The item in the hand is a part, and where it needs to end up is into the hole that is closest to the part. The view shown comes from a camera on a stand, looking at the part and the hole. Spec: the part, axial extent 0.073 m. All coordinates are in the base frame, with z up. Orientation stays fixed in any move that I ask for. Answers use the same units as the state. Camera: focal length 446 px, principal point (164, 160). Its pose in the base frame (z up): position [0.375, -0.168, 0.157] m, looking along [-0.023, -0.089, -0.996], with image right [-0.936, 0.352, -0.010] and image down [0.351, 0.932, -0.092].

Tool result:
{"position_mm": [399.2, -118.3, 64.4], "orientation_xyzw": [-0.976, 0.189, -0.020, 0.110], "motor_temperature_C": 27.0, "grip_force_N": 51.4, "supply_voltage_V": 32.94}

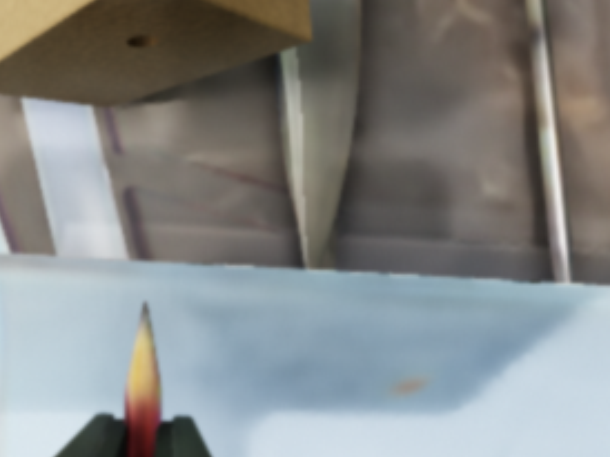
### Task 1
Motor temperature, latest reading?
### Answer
27.0 C

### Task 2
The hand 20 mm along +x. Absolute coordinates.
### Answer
[419.2, -118.3, 64.4]
